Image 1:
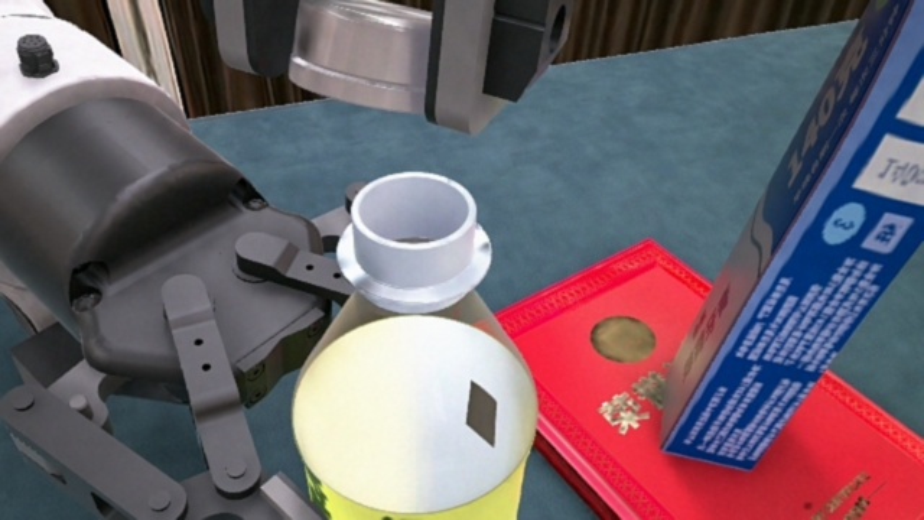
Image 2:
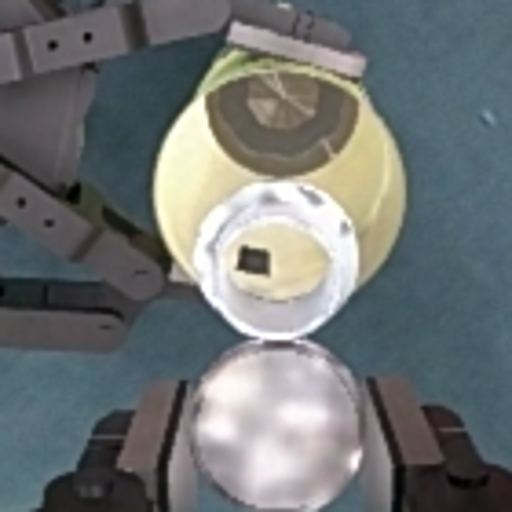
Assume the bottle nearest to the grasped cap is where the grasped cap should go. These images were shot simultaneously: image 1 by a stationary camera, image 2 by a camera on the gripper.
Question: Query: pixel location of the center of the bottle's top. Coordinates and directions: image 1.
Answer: (414, 206)
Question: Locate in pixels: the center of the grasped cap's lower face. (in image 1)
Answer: (378, 90)
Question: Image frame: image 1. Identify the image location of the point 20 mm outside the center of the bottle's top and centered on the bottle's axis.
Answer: (413, 119)
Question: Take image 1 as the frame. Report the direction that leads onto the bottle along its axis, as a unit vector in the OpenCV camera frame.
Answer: [-0.04, 0.74, 0.67]
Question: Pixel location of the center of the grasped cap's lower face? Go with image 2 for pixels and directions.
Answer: (277, 421)
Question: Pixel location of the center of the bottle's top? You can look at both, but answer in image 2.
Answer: (276, 279)
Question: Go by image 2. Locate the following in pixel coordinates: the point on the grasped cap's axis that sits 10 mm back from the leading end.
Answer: (277, 429)
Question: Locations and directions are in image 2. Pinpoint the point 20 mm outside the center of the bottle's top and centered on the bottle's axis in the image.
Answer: (276, 320)
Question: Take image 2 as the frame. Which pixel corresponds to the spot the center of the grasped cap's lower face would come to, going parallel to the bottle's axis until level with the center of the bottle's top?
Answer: (278, 342)
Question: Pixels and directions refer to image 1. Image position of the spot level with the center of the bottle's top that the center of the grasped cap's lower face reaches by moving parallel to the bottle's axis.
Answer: (384, 245)
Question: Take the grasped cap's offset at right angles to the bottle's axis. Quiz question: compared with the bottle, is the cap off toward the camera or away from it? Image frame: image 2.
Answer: Away from it
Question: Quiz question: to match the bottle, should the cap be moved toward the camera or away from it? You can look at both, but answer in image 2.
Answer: Toward it
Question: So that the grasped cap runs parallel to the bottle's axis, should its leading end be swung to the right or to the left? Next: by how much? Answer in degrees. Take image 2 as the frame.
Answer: 0°
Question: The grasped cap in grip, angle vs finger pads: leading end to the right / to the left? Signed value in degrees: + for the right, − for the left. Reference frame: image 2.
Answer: 0
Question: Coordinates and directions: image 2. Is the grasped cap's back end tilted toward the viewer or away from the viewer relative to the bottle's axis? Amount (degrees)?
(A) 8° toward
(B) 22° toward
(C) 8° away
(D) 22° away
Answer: B
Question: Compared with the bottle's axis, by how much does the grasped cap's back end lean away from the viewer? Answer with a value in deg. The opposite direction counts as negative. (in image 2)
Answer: -22
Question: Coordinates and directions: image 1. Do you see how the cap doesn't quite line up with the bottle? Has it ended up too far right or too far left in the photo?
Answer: It's ended up too far left.
